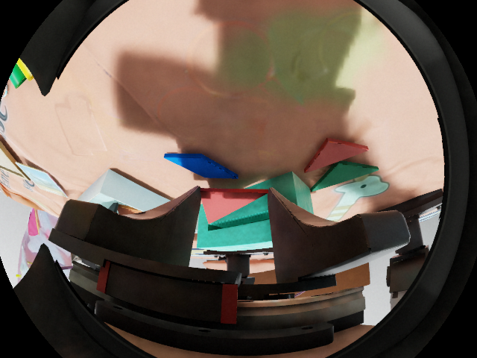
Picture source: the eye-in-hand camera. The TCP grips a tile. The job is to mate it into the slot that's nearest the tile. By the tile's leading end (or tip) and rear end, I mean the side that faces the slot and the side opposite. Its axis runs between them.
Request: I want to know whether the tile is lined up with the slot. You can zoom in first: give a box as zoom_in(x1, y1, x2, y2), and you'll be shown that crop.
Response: zoom_in(150, 130, 300, 280)
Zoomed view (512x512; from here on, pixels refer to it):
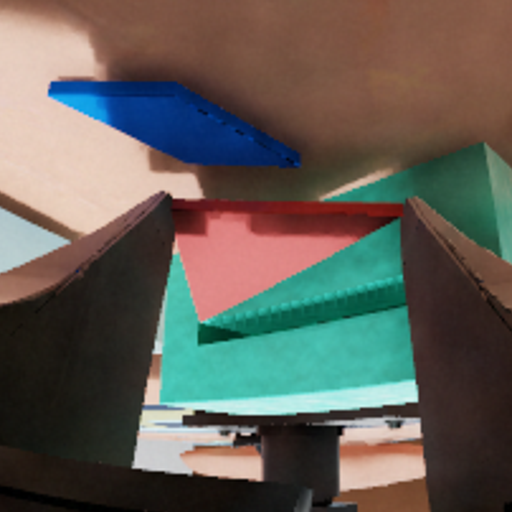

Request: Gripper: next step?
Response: Tilt the tile's rear end 8 deg down in the image and 10 deg towards the camera, pivoting on its leading end. Roll it 9 deg clockwise, as seen from its rear end. Shift the tile 0.0119 m down in the image. Then guide it straight in.

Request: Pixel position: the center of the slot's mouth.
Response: (293, 315)

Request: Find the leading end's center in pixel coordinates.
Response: (288, 272)

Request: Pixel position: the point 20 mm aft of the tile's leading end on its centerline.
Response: (236, 243)

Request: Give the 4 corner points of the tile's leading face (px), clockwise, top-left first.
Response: (203, 311), (402, 203), (404, 216), (202, 322)

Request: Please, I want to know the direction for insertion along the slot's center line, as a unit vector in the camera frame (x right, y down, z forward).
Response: [0.65, 0.36, 0.67]

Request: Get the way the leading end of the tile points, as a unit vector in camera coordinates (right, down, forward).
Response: [0.71, 0.49, 0.51]

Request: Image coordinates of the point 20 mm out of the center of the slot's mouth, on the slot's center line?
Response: (245, 302)

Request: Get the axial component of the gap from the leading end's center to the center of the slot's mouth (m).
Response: 0.0080

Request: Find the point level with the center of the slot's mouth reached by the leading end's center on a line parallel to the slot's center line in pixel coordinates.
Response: (306, 278)

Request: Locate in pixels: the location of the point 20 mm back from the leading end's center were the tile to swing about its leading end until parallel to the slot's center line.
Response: (239, 254)
